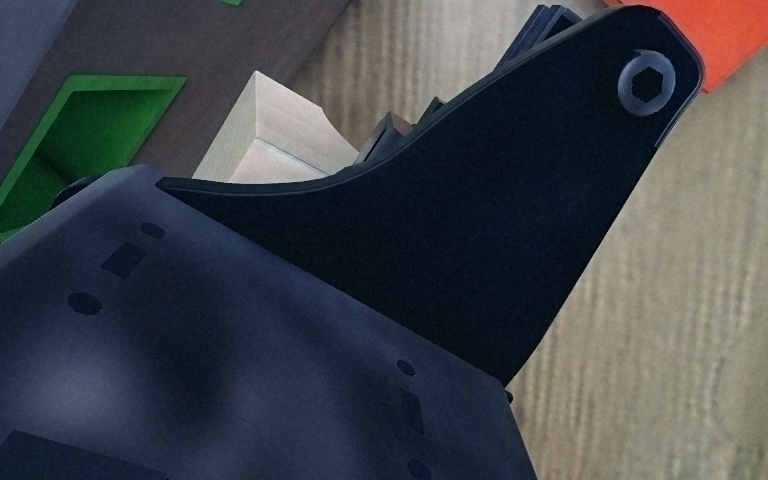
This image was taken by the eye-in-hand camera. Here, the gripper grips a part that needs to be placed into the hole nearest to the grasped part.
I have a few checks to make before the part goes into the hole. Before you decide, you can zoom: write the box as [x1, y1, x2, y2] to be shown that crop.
[0, 0, 440, 440]
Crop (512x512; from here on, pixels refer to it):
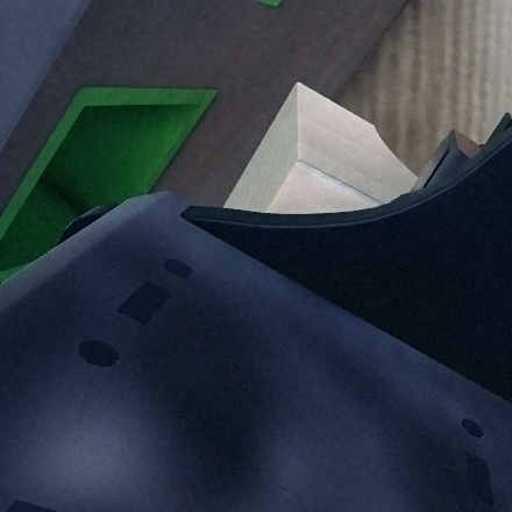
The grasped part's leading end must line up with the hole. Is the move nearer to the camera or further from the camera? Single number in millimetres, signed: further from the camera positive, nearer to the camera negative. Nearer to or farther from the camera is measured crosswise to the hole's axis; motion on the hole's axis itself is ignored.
6.6
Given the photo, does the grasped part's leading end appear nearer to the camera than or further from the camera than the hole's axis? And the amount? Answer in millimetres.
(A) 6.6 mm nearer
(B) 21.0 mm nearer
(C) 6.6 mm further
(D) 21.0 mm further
A
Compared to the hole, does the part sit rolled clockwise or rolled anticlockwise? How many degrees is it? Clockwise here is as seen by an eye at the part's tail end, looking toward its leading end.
anticlockwise, 5°
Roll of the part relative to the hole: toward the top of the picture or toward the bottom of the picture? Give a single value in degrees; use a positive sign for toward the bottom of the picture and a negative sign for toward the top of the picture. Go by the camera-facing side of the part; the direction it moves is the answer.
5
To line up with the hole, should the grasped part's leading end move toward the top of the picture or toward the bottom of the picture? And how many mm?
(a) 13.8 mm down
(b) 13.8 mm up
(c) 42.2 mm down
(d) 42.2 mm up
a
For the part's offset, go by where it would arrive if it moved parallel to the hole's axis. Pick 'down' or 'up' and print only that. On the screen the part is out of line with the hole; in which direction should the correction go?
down
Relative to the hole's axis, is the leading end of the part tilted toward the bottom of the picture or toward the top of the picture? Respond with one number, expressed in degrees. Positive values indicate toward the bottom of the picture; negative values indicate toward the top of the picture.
18
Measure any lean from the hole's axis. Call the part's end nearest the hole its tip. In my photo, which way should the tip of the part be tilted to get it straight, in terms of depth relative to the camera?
Away from the camera
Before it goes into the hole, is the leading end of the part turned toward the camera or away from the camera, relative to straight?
toward
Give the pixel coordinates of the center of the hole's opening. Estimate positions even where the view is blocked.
(98, 183)
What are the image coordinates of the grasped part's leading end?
(249, 195)
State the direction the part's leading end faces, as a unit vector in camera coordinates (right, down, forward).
[-0.80, -0.39, -0.46]
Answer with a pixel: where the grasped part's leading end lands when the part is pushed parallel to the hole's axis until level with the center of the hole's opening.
(148, 107)
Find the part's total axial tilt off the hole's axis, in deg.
29°
